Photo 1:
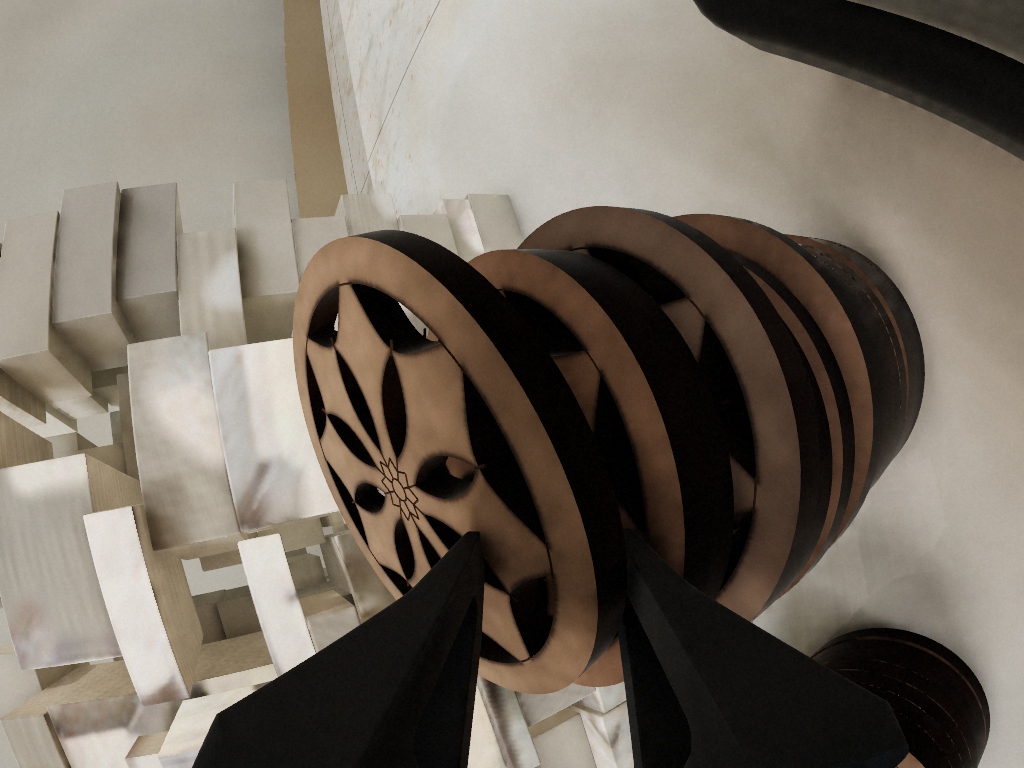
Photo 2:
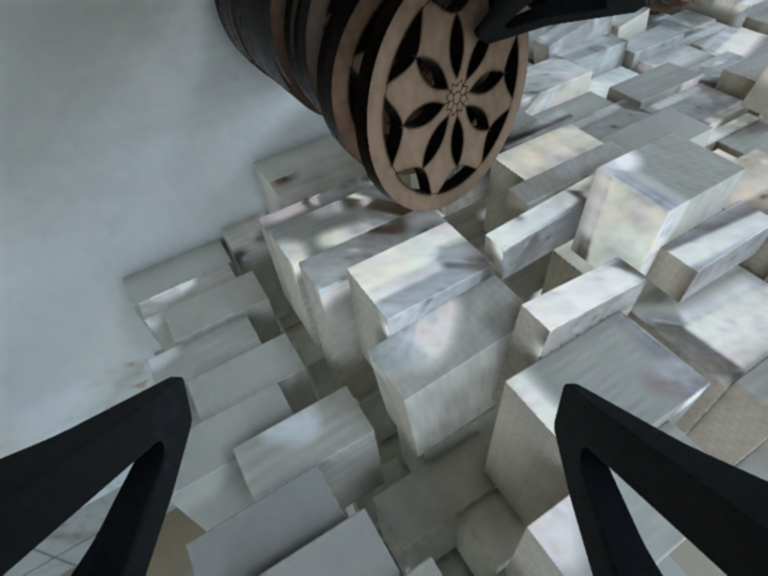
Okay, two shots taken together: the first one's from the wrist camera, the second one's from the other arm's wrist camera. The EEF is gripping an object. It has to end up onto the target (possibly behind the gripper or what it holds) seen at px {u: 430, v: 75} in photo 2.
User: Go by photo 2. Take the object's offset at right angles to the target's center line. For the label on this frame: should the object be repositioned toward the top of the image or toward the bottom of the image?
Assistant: Top
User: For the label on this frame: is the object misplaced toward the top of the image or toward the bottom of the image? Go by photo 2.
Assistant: Bottom
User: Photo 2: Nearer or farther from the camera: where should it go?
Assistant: farther
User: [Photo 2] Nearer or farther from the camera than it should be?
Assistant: nearer
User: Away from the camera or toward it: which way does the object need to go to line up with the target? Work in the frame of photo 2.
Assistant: away
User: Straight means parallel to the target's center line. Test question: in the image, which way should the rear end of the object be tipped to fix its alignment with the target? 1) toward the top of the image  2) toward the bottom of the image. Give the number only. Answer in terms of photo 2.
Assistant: 2
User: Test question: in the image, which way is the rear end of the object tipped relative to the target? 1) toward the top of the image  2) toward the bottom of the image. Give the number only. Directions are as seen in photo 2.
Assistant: 1
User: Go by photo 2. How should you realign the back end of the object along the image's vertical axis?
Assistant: Tilt it down
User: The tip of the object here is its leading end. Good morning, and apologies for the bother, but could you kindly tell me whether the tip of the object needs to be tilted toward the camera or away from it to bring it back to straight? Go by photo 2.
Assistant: Away
